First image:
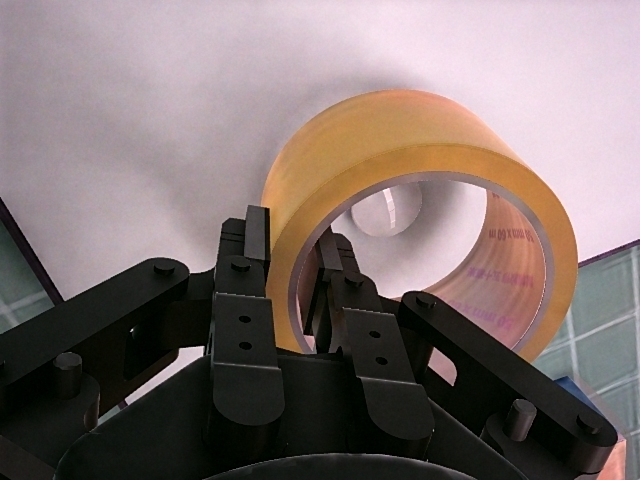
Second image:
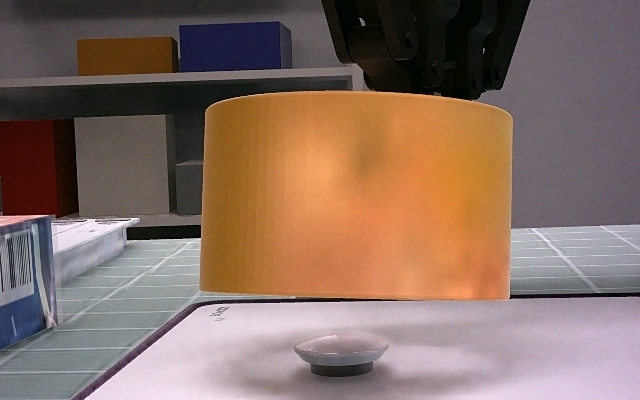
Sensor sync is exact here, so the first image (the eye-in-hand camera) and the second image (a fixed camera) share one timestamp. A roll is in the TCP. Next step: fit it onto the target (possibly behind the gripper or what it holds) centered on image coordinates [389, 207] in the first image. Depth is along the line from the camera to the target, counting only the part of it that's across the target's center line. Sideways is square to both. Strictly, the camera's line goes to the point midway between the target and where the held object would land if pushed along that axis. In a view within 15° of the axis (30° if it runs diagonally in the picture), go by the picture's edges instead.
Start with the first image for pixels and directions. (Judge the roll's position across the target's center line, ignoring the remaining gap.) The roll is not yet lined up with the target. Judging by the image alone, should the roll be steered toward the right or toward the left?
Toward the right

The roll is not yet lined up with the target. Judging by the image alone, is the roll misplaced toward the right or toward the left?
Toward the left

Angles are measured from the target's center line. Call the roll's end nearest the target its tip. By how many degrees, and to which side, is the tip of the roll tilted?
7.2° to the right

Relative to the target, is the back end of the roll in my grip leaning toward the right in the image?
No

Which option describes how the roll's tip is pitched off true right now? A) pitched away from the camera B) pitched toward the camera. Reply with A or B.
A

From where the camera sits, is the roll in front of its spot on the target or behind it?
in front

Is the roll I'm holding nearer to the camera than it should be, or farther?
It's nearer than it should be.

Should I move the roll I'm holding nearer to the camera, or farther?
I should move it farther.
